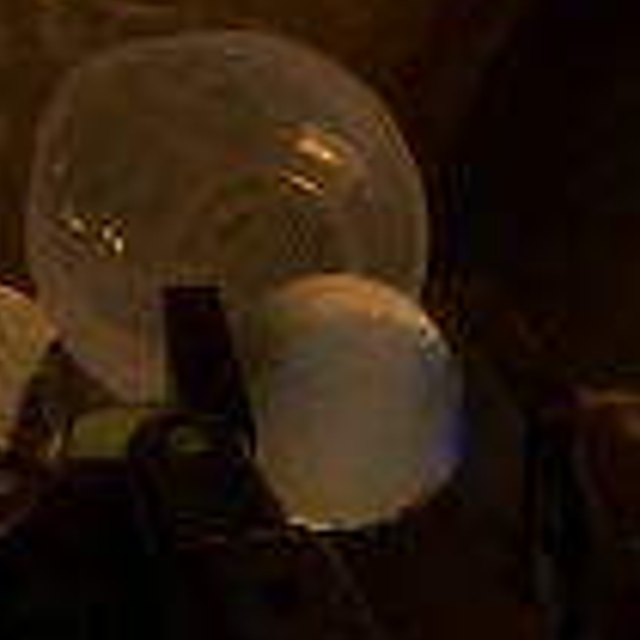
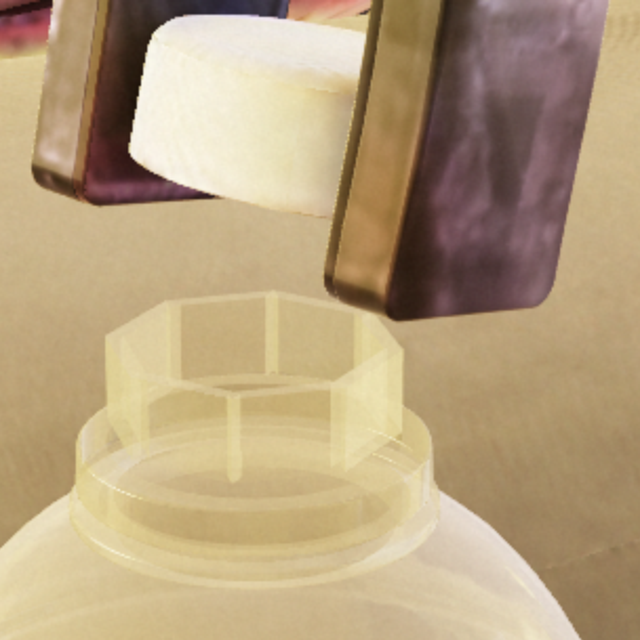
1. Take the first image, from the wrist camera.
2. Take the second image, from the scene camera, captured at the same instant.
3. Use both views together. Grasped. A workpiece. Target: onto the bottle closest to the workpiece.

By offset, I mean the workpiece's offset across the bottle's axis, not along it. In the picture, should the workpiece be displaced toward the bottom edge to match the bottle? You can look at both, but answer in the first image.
No

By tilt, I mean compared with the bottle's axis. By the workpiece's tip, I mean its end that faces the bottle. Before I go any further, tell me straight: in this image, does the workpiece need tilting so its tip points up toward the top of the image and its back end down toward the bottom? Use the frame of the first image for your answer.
No

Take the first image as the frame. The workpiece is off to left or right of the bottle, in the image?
Right

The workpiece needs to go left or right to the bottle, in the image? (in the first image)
Left
